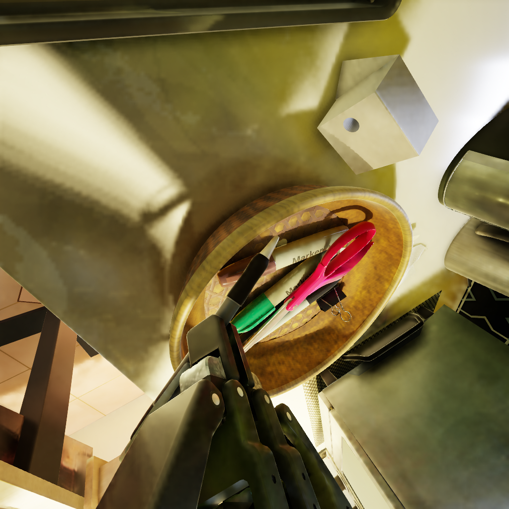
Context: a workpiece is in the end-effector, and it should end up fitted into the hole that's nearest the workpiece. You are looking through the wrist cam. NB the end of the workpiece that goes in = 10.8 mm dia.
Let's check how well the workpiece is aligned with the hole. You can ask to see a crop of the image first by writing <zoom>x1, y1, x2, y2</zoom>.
<zoom>200, 60, 430, 290</zoom>
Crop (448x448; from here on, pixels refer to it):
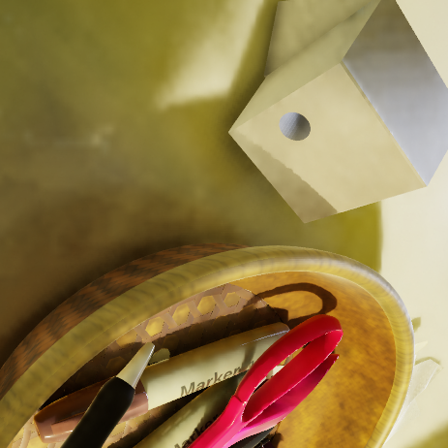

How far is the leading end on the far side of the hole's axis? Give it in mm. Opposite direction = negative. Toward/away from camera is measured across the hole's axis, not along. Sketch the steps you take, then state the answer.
Leading end at (151, 344), hole at (294, 126)
Gap along the axis ≈ 92.8 mm
Pushed straight in, it lands at (286, 138)
Its miss has a component of 14.0 px away from the camera
Scale that way ≈ 2.3 px/mm
Offset = 14.0 / 2.3 = 6.1 mm
Answer: 6.1

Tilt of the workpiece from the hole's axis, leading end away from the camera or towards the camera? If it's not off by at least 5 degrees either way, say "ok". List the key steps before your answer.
If it were straight, the workpiece would be seen about 72° from end-on
It's seen about 72° from end-on
Its tail end leans 72 - 72 = 0°
Answer: ok

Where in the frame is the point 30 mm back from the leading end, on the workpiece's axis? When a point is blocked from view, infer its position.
(99, 420)

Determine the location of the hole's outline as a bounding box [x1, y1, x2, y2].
[279, 112, 310, 140]

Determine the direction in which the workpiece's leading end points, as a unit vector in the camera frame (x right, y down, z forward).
[0.56, -0.80, 0.21]

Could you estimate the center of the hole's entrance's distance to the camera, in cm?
20.2 cm

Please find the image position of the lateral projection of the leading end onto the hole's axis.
(155, 339)

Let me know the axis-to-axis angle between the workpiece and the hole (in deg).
1 degree
